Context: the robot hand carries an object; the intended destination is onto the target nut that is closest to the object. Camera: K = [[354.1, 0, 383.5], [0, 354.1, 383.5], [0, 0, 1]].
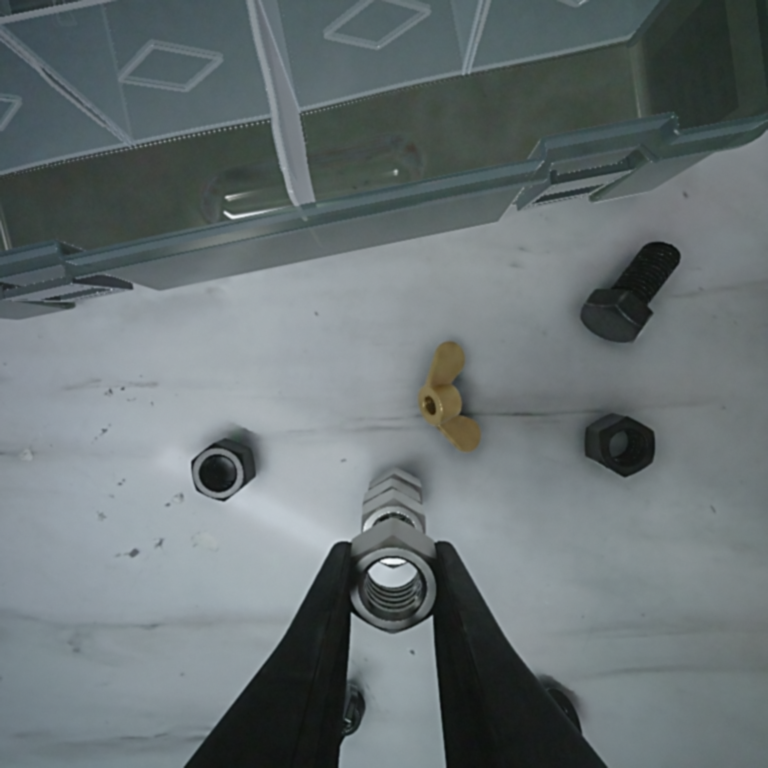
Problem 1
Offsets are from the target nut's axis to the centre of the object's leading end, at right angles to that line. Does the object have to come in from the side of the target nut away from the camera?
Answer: No
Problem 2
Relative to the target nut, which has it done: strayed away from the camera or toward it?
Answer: toward
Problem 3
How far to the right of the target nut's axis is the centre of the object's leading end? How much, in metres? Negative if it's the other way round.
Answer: -0.0001
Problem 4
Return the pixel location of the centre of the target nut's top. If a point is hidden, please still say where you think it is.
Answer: (392, 535)
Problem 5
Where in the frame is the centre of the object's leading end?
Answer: (392, 560)
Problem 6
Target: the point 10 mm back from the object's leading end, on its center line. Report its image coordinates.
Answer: (392, 583)
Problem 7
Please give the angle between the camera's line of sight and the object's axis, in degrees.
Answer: 32
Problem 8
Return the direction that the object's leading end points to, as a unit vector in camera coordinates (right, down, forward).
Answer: [0.03, -0.10, 1.00]
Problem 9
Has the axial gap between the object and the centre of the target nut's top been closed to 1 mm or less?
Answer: No
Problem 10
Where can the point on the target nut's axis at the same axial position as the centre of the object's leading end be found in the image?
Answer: (393, 583)
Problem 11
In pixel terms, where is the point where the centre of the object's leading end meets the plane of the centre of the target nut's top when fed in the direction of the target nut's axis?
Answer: (392, 517)
